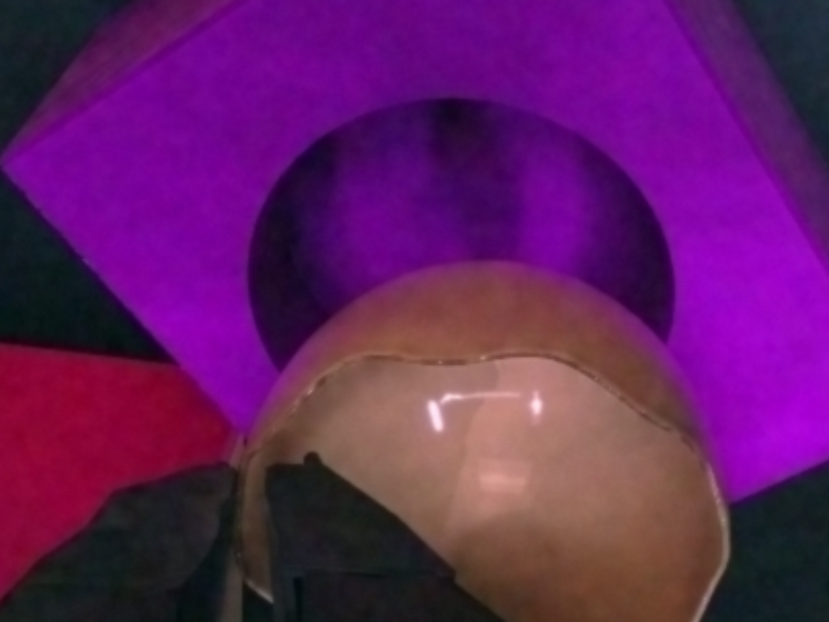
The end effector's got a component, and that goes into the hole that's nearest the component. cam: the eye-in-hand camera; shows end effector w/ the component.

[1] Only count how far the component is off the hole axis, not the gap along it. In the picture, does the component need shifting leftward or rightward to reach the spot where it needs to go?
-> It needs shifting leftward.

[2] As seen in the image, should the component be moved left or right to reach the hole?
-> Left

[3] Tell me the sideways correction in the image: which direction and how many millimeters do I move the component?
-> Left, 5 mm

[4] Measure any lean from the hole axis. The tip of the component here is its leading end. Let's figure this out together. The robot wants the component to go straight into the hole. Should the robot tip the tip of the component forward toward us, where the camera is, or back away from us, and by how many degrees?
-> Back away from us, 5 degrees.

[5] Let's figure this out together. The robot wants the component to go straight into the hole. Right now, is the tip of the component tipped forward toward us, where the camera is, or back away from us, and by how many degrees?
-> Forward toward us, 5 degrees.

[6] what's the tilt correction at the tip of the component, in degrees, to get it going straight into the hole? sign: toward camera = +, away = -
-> -5°

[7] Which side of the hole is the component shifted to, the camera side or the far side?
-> The far side, 4 mm.

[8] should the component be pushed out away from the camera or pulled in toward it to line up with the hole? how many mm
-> pulled in toward the camera, 4 mm

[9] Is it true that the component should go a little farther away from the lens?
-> No
